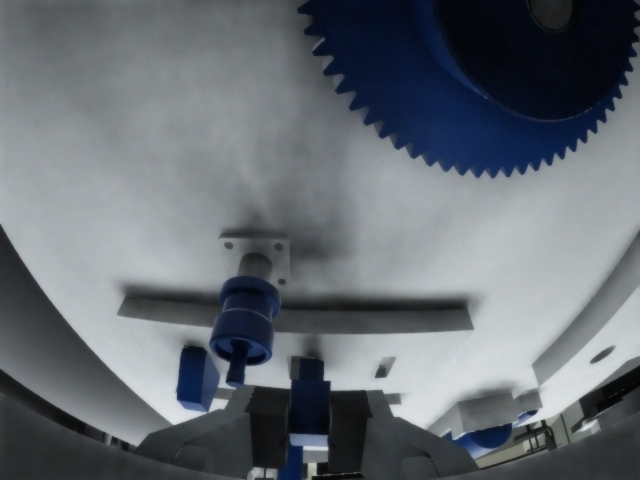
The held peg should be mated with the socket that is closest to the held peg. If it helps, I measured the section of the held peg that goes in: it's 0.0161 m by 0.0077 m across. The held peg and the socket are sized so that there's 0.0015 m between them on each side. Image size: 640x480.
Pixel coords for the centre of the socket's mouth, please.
(303, 369)
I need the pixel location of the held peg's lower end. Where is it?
(312, 368)
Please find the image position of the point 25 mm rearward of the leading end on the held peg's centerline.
(309, 439)
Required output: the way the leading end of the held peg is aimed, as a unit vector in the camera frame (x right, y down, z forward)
[0.03, -0.67, 0.74]
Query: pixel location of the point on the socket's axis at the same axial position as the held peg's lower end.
(303, 372)
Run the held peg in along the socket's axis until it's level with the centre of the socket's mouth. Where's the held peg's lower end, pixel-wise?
(312, 365)
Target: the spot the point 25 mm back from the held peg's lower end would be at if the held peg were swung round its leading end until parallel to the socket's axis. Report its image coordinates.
(310, 439)
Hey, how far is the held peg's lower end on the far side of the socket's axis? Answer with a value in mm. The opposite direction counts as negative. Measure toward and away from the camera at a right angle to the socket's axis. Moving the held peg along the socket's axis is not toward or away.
-3.1
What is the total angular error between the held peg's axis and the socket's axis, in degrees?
2°
